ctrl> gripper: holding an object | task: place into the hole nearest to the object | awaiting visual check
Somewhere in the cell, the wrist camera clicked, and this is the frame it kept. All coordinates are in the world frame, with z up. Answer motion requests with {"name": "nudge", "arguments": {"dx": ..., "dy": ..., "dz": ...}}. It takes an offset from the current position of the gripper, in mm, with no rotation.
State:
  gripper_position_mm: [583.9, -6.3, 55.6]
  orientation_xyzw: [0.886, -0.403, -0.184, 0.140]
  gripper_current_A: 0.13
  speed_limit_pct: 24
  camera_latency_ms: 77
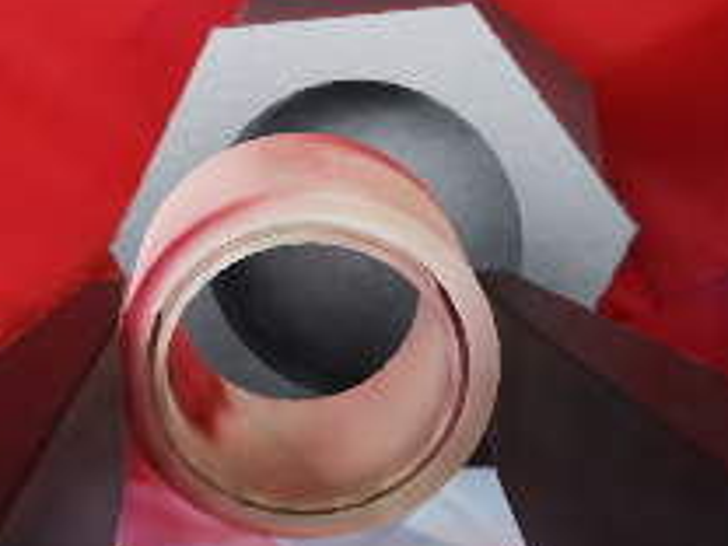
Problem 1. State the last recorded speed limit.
24%
